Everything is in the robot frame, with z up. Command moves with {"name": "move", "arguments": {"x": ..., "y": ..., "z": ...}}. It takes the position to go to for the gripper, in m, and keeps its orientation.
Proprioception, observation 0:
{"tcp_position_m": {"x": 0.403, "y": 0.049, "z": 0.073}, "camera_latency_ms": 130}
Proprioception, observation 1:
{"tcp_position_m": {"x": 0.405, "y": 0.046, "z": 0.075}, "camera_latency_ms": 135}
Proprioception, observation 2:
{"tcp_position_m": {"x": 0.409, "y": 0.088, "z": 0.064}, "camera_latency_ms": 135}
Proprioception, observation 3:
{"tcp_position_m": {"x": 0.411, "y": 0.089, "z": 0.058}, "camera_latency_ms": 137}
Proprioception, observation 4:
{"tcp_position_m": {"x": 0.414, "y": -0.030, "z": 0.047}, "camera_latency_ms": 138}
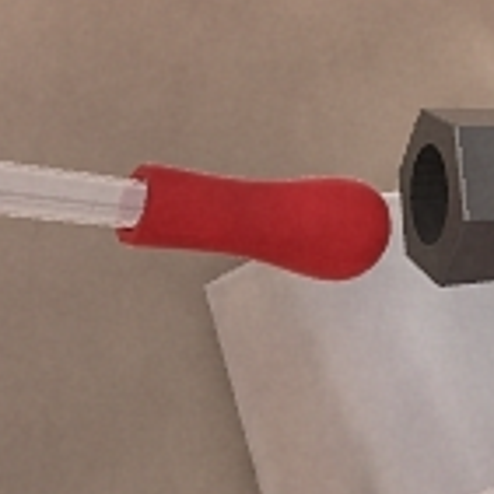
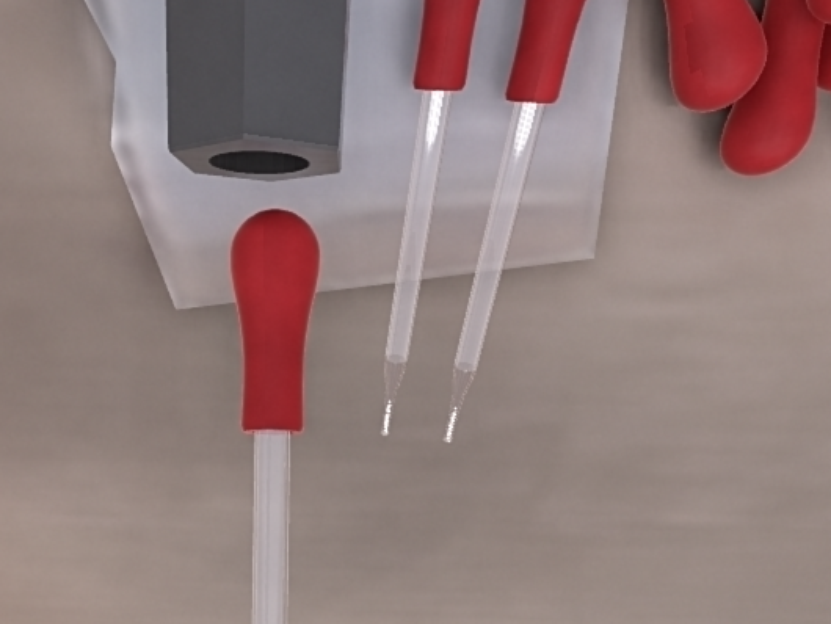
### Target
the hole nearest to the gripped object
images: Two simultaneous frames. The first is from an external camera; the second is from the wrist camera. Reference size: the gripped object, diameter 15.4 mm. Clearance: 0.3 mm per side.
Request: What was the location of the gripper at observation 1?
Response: {"x": 0.405, "y": 0.046, "z": 0.075}

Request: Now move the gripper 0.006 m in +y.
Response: {"name": "move", "arguments": {"x": 0.414, "y": -0.024, "z": 0.047}}
